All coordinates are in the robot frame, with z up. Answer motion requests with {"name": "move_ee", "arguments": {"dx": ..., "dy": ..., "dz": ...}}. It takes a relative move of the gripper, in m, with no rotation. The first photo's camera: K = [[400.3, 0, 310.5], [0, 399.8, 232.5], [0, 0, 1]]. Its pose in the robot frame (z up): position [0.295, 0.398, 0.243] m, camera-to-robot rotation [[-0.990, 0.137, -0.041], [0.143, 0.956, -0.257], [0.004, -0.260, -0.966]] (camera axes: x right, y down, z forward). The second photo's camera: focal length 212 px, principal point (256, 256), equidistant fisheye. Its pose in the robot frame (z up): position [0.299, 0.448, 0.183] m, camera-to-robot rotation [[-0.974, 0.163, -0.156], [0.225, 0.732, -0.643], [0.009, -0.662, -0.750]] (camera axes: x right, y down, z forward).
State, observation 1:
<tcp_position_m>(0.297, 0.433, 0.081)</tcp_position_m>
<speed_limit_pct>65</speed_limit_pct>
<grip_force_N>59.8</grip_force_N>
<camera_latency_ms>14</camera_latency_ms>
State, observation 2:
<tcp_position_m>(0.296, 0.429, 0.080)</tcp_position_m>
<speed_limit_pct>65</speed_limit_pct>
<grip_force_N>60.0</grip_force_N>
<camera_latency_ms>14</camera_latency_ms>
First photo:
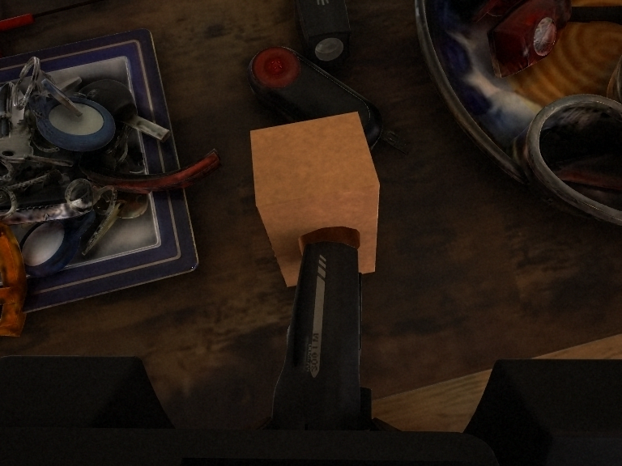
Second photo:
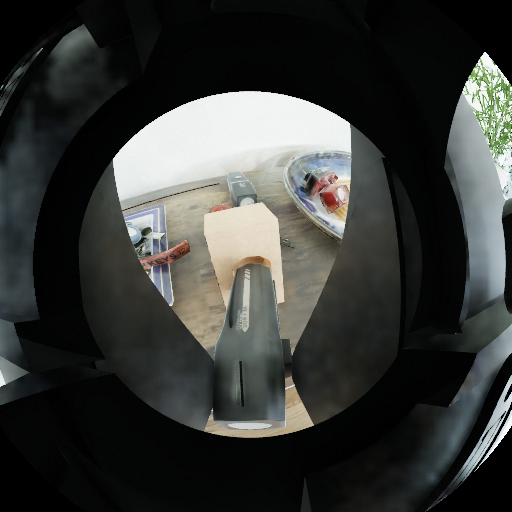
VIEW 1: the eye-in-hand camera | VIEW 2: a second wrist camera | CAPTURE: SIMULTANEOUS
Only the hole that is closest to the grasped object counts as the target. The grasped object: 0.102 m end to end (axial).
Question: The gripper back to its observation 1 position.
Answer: {"name": "move_ee", "arguments": {"dx": 0.001, "dy": 0.004, "dz": 0.001}}
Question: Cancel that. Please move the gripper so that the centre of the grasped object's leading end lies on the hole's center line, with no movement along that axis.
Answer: {"name": "move_ee", "arguments": {"dx": 0.000, "dy": 0.000, "dz": -0.001}}
